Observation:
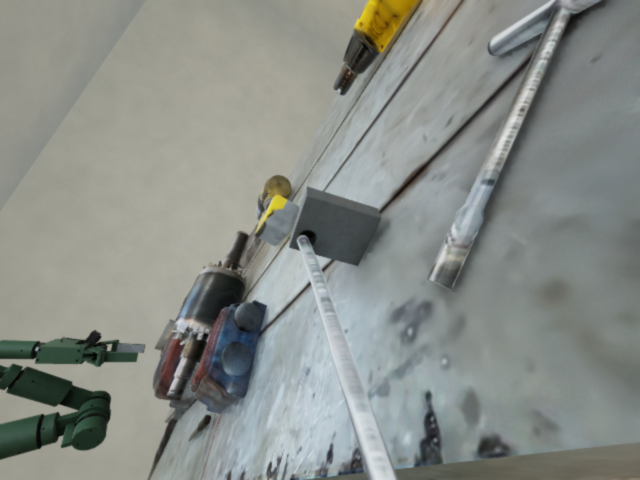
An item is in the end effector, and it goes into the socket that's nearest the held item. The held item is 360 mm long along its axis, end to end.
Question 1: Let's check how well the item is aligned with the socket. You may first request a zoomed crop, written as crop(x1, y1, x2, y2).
crop(260, 200, 360, 300)
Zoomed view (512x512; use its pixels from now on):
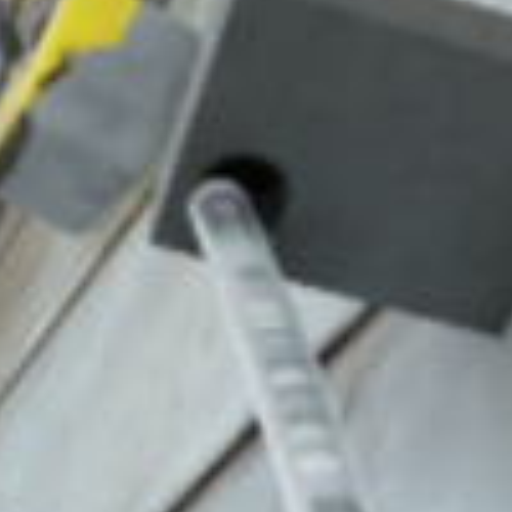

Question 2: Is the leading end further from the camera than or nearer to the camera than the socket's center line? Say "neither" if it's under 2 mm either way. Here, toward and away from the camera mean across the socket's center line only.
neither

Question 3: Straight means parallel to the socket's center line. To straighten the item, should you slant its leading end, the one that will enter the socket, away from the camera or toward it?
toward

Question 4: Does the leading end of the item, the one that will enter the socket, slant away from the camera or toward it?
away

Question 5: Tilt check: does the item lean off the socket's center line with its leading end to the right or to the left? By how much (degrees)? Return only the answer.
9 deg left

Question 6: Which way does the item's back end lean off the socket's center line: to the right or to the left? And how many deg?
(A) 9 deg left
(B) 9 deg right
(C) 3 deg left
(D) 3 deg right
B
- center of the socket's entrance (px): [242, 197]
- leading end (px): [218, 205]
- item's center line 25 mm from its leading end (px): [242, 287]
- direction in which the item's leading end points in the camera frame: [-0.19, -0.47, 0.86]
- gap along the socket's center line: 1.3 mm
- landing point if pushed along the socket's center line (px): [218, 201]
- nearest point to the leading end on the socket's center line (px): [241, 201]
